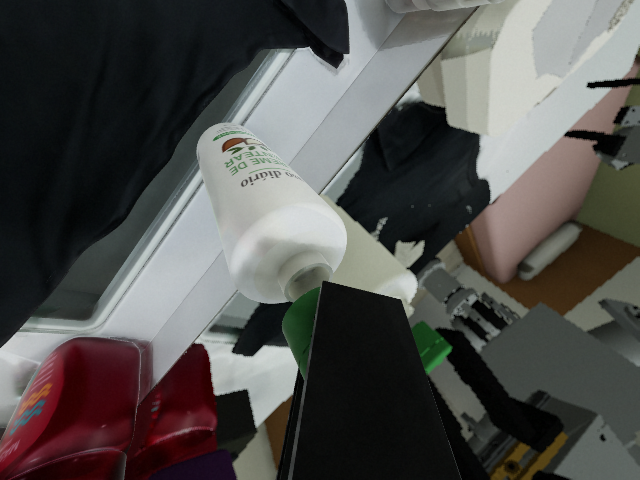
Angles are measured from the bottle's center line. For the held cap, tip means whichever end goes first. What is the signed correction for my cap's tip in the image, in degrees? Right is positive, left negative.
2.6°

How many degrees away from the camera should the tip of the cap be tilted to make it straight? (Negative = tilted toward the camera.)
-4.2°

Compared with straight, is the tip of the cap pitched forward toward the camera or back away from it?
The tip is pitched back away from the camera.

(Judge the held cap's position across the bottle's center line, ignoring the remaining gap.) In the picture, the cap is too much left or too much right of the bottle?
Too much left

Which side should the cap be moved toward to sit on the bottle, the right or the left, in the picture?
right

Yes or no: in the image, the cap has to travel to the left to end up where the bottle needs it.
No
